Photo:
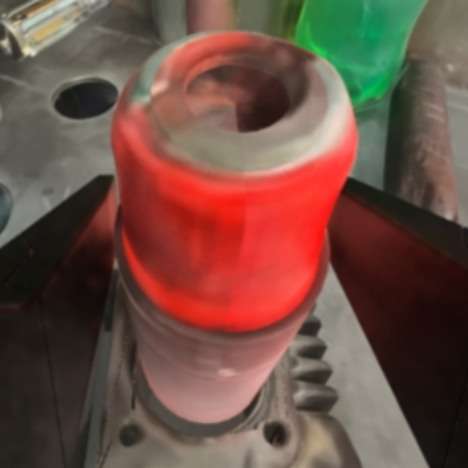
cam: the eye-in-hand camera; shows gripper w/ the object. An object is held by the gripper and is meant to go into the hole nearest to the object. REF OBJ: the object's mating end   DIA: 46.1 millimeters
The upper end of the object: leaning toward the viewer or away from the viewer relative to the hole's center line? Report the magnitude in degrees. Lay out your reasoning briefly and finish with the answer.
If it were straight, the object would be seen about 20° from end-on
It's seen about 15° from end-on
Its upper end leans 20 - 15 = 5° toward the viewer, so its lower end points away from the viewer
=> toward, 5 degrees
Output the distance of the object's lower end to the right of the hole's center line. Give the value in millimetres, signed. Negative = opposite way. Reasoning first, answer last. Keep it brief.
Lower end at [201, 349], hole at [198, 361]
Gap along the axis ≈ 6.2 mm
Pushed straight in, it lands at [201, 355]
Its miss has a component of 2.4 px to the right
Scale that way ≈ 2.63 px/mm
Offset = 2.4 / 2.63 = 0.9 mm
=> +0.9
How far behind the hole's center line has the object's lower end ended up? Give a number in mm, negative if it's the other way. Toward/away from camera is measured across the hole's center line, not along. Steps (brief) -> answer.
Lower end at [201, 349], hole at [198, 361]
Gap along the axis ≈ 6.2 mm
Pushed straight in, it lands at [201, 355]
Its miss has a component of 5.9 px away from the viewer
Scale that way ≈ 2.78 px/mm
Offset = 5.9 / 2.78 = 2.1 mm
=> +2.1
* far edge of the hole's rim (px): [202, 300]
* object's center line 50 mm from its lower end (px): [208, 302]
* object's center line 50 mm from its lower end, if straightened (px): [205, 284]
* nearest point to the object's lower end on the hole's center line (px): [199, 354]
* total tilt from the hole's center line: 6 degrees
